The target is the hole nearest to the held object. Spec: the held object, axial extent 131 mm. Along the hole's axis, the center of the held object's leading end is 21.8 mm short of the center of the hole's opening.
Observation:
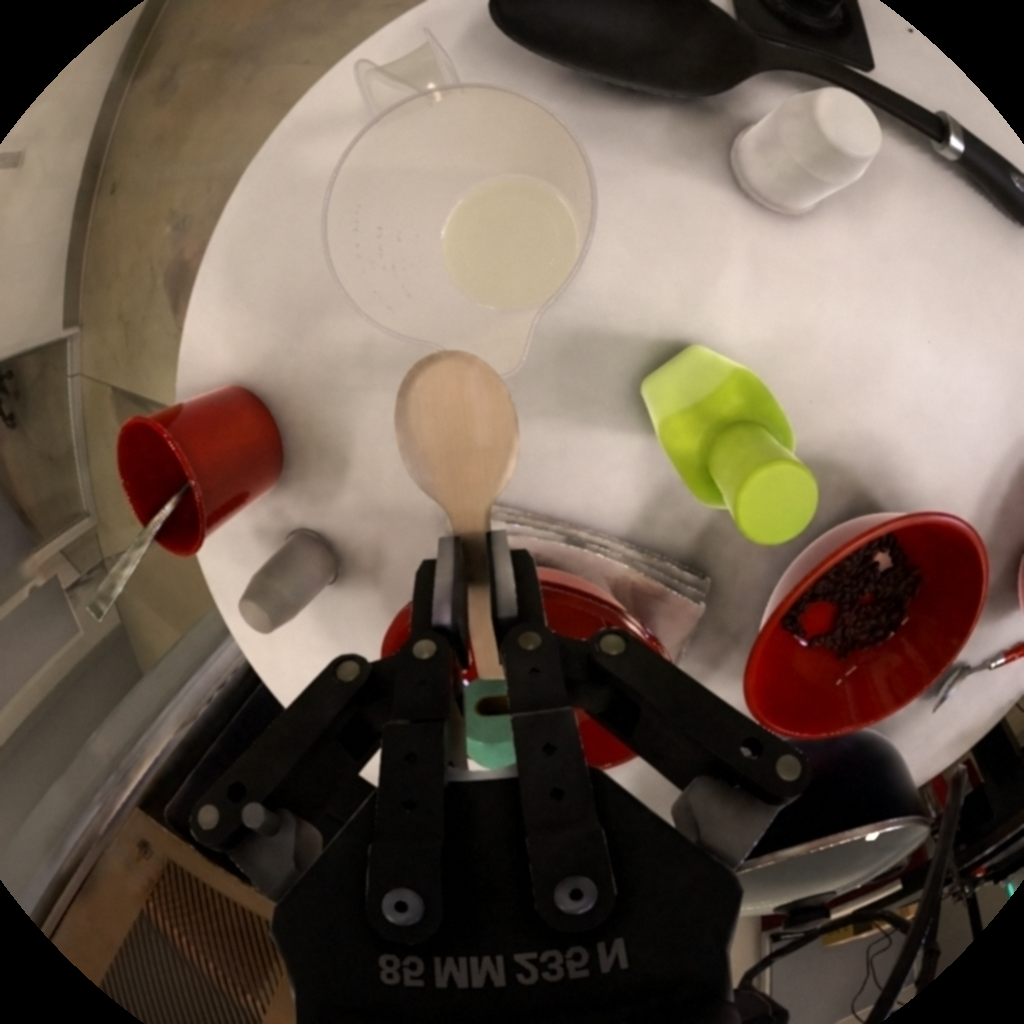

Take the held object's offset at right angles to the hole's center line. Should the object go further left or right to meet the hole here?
left

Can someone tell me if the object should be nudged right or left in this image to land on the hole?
It should be nudged left.

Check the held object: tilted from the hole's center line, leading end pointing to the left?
Yes
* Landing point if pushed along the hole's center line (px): [503, 707]
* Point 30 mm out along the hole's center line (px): [483, 661]
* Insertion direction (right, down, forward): [0.16, 0.89, 0.43]
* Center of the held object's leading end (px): [494, 676]
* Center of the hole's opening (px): [497, 705]

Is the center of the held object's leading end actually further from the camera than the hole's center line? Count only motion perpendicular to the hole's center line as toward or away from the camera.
No

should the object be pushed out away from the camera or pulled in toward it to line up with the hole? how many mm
pushed out away from the camera, 2 mm

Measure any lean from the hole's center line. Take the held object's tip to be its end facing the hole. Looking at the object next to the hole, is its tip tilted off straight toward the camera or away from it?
Its tip is tilted off away from the camera.

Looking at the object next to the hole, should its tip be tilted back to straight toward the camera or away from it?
Its tip should be tilted back toward the camera.
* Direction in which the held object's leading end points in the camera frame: [0.06, 0.83, 0.55]
